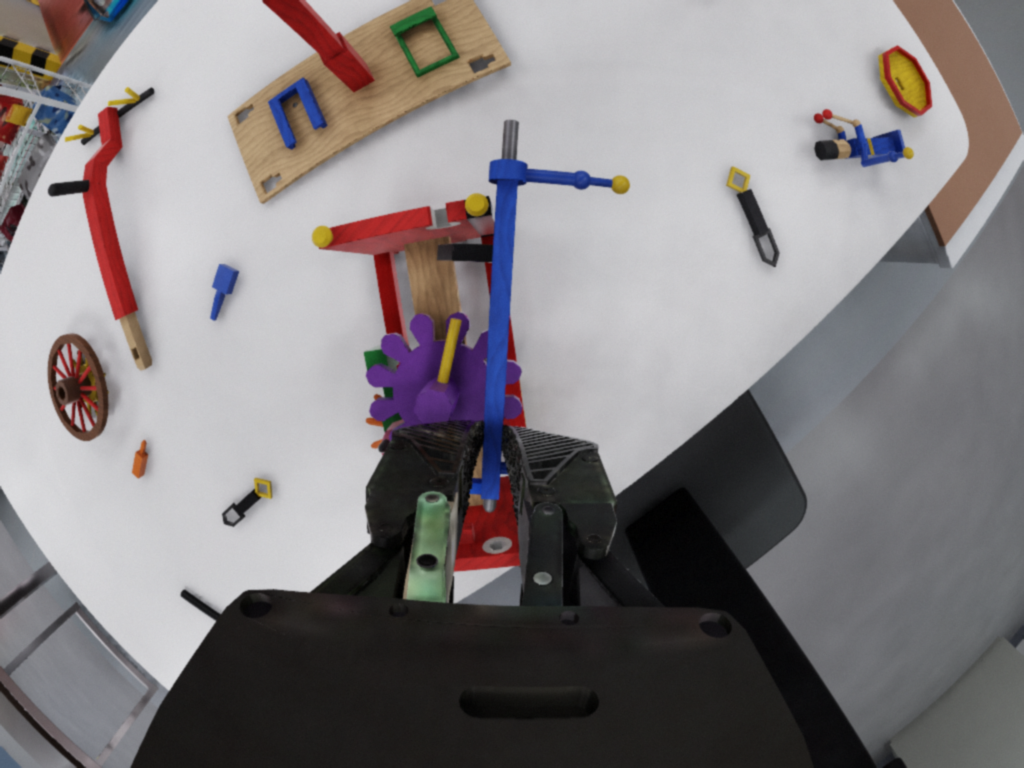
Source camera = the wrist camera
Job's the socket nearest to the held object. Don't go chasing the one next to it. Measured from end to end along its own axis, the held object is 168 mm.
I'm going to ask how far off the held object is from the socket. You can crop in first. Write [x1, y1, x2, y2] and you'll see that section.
[390, 430, 560, 600]
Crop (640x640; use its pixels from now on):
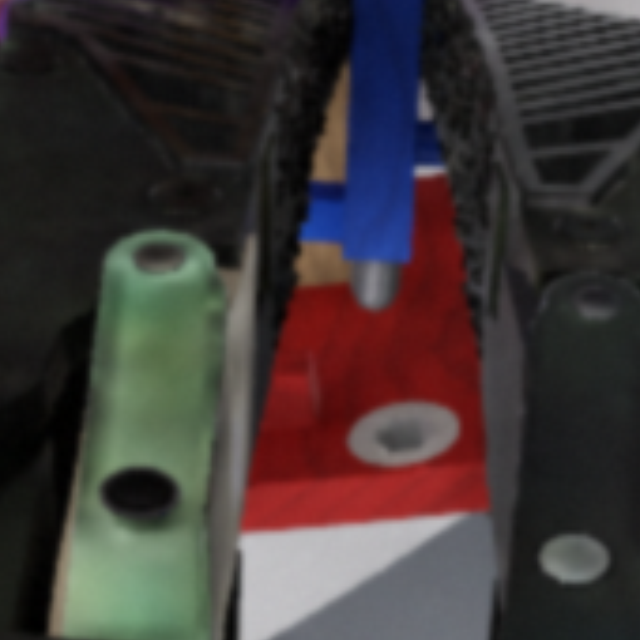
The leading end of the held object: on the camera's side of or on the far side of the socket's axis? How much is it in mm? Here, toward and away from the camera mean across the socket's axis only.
camera's side, 8.6 mm
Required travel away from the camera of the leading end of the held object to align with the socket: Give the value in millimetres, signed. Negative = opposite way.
8.6
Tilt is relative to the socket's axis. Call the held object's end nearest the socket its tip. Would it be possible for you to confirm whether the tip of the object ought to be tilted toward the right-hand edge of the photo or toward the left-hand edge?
It ought to be tilted toward the right-hand edge.
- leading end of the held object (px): (374, 303)
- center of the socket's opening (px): (404, 434)
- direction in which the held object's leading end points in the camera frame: [-0.06, 0.97, 0.25]
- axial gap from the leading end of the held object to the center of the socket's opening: 25.7 mm
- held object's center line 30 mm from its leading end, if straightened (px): (333, 79)
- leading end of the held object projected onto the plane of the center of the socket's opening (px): (406, 471)
